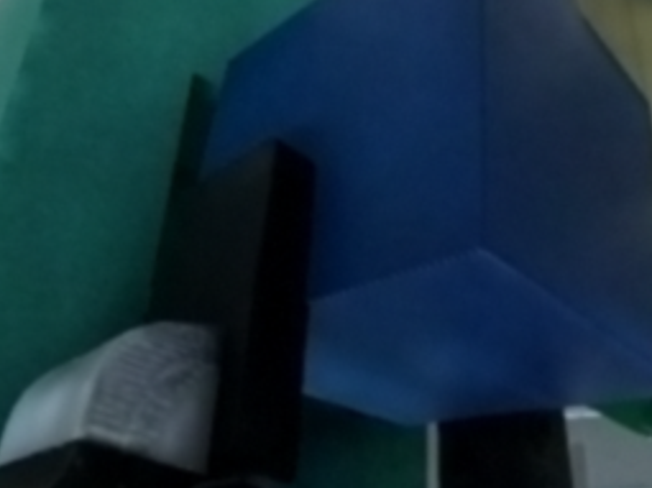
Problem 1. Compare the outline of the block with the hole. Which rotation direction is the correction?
Counterclockwise
